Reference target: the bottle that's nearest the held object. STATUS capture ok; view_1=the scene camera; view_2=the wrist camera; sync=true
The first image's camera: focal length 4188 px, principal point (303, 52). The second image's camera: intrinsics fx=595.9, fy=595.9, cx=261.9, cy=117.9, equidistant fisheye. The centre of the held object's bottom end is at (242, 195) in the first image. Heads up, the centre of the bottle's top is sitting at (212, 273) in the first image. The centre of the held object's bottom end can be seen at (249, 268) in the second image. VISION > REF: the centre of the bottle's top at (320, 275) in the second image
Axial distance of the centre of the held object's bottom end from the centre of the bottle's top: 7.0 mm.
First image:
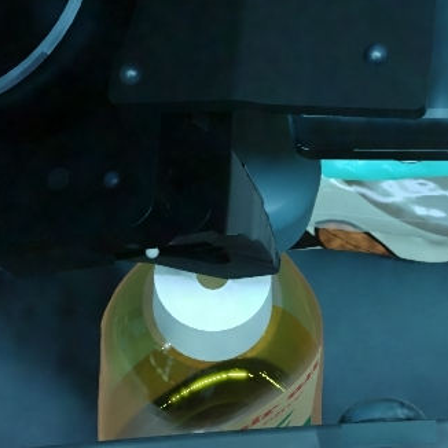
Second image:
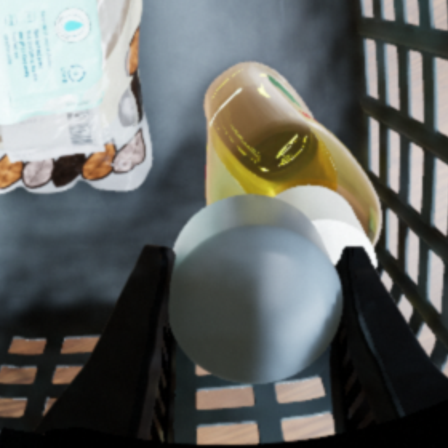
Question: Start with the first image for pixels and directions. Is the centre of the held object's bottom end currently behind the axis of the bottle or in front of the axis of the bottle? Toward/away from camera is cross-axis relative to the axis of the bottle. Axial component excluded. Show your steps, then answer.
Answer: The first image: leading end at (242, 195), bottle at (212, 273)
The second image: leading end at (249, 268), bottle at (320, 275)
Let g be the gap along the axis, d the offset away from the first image's camera, and s the offset to the right in the first image
s ≈ 6.6 mm
In the first image it looks 18.4 mm out along the axis: 0.32 g + 0.95 d - 0.01 s = 18.4
In the second image it looks -6.6 mm out along the axis: 0.5 g - 0.28 d - 0.82 s = -6.6
Solving: g = 7.2 mm, d = 17.0 mm
Answer: Behind

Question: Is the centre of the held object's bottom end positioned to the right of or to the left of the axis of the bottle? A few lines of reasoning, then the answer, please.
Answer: Leading end at (242, 195), bottle at (212, 273)
Gap along the axis ≈ 7.0 mm
Pushed straight on, it lands at (242, 205)
Its miss has a component of 27.8 px to the right
Scale that way ≈ 4.22 px/mm
Offset = 27.8 / 4.22 = 6.6 mm
Answer: Right

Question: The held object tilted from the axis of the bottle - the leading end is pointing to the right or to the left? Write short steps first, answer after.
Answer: Leading end at (242, 195)
20 mm back along its center line: (250, 166)
If it were straight, that would be at (243, 166)
The difference has a component of 7.5 px to the right
At about 4.32 px/mm, that's 7.5 / 4.32 = 1.7 mm
Its tail end leans asin(1.7 / 20) = 5° that way, so its leading end points to the left
Answer: Left

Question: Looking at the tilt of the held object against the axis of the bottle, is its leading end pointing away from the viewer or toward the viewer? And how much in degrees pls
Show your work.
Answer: If it were straight, the held object would be seen about 20° from end-on
It's seen about 21° from end-on
Its tail end leans 21 - 20 = 1° away from the viewer, so its leading end points toward the viewer
Answer: 1° toward

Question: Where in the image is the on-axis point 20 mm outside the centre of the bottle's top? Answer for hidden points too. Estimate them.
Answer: (213, 245)

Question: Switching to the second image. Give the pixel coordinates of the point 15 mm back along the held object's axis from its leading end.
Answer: (254, 297)

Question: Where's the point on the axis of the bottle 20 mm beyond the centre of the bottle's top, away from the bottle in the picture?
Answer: (337, 320)

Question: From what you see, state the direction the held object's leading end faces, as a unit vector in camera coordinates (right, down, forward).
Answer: [-0.08, -0.14, 0.99]

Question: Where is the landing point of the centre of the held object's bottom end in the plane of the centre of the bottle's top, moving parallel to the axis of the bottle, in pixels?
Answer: (247, 254)
